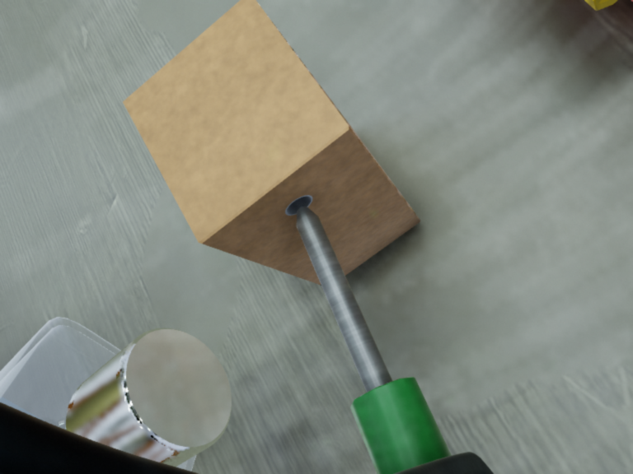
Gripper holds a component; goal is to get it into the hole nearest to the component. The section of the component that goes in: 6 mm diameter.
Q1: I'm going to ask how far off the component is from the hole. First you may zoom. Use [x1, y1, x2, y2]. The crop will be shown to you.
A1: [250, 180, 400, 330]
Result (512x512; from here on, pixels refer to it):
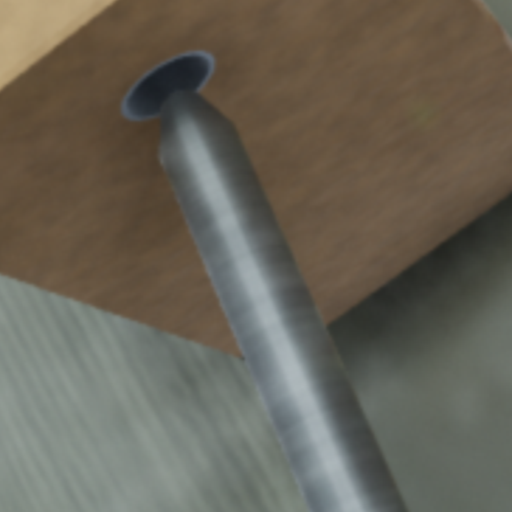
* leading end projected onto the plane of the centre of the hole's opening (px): x=170, y=86
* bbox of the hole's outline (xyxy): [126, 55, 209, 116]
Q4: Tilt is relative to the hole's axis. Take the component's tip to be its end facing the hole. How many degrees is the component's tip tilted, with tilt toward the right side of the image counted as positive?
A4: 8°
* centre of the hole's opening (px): x=168, y=86
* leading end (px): x=178, y=98
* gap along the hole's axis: 1.2 mm
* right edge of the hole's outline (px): x=208, y=60
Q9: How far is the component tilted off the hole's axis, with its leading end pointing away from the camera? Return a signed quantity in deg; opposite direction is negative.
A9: 5
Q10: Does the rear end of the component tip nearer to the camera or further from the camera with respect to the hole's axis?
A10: nearer
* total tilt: 9 degrees
